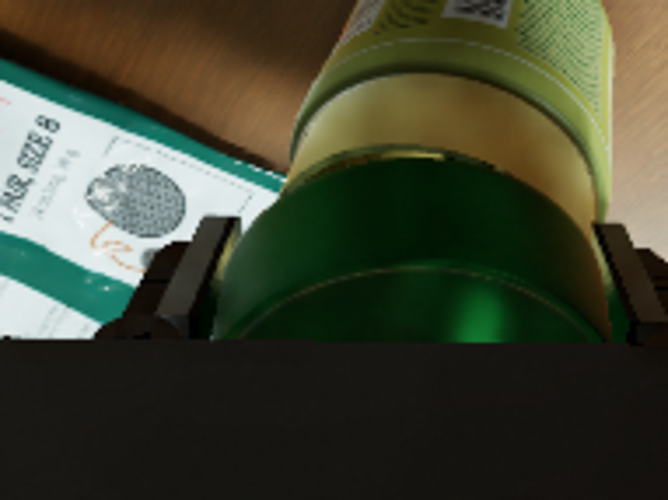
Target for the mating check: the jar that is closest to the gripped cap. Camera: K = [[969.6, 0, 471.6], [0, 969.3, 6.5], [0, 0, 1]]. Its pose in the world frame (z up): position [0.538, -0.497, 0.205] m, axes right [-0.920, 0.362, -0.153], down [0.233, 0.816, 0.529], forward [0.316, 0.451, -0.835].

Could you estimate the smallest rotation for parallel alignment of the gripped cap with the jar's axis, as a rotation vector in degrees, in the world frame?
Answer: [1, 12, 0]
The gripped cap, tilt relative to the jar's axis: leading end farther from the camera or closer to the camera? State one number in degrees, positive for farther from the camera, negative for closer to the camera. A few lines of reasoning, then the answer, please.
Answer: If it were straight, the gripped cap would be seen about 51° from end-on
It's seen about 46° from end-on
Its rear end leans 51 - 46 = 5° closer to the camera, so its leading end points farther from the camera
Answer: 5
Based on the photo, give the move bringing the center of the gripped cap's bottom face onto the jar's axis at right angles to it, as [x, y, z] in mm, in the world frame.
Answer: [0.1, 0.2, 0.0]
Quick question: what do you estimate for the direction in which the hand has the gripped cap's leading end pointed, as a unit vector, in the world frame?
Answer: [0.20, -0.02, -0.98]
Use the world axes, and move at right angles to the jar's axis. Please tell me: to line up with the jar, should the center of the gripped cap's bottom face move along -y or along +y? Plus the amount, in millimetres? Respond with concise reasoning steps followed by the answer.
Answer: Move right ≈ 0.0 mm, along [-0.84, 0.54, 0.00]
Move farther from the camera ≈ 0.3 mm, along [0.54, 0.84, 0.00]
y: 0.0 × 0.54 + 0.3 × 0.84 = 0.3 mm
Answer: +y, 0.3 mm
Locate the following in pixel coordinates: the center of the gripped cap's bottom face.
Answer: (414, 308)
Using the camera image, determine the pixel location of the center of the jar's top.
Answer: (424, 270)
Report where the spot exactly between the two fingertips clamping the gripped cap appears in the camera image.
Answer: (414, 260)
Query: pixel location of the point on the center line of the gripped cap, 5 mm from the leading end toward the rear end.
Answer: (414, 330)
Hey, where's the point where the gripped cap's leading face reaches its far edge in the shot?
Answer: (385, 433)
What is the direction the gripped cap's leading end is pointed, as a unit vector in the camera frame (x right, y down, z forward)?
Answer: [-0.05, -0.49, 0.87]
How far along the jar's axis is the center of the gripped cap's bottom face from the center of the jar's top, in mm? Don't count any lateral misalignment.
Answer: 9.3 mm
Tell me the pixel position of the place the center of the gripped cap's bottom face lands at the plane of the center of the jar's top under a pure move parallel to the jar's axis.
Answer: (424, 269)
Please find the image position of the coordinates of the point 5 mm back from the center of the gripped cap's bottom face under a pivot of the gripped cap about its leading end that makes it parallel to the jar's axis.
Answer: (408, 331)
